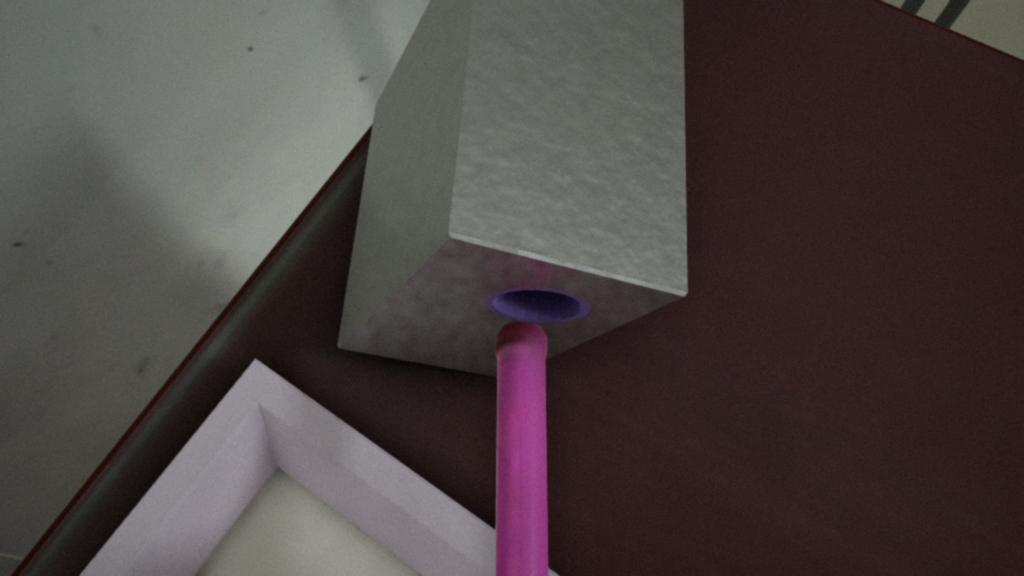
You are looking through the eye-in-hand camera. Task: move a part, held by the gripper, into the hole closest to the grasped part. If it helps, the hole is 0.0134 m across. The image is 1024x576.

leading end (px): (521, 328)
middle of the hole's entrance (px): (537, 306)
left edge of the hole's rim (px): (492, 303)
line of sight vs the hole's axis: 71°
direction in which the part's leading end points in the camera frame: [0.00, -0.93, 0.36]
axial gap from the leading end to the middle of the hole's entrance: 3.0 mm
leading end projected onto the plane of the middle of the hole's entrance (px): (522, 309)
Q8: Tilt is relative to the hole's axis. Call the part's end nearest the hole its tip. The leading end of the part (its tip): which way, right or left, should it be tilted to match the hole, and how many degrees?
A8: Right, 4°
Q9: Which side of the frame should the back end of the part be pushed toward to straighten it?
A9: Left
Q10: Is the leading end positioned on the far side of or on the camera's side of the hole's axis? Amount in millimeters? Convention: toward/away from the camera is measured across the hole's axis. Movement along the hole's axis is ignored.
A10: far side, 2.0 mm
